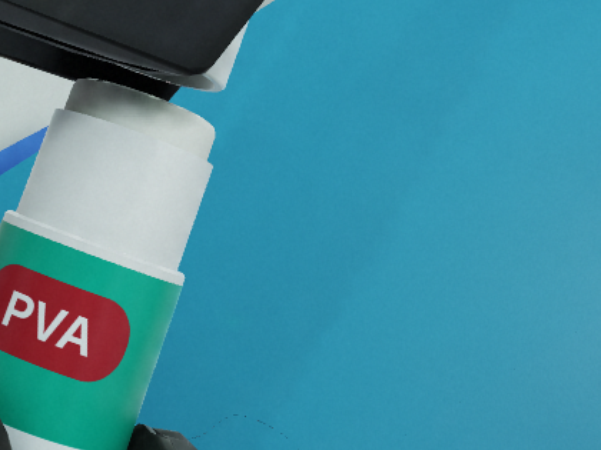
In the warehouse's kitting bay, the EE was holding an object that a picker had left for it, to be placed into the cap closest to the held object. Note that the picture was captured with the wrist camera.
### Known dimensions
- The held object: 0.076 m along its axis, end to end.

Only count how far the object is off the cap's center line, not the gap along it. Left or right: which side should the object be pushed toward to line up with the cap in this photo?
left
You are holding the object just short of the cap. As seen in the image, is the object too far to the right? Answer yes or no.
Yes
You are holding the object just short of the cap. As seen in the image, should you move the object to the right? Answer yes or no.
No
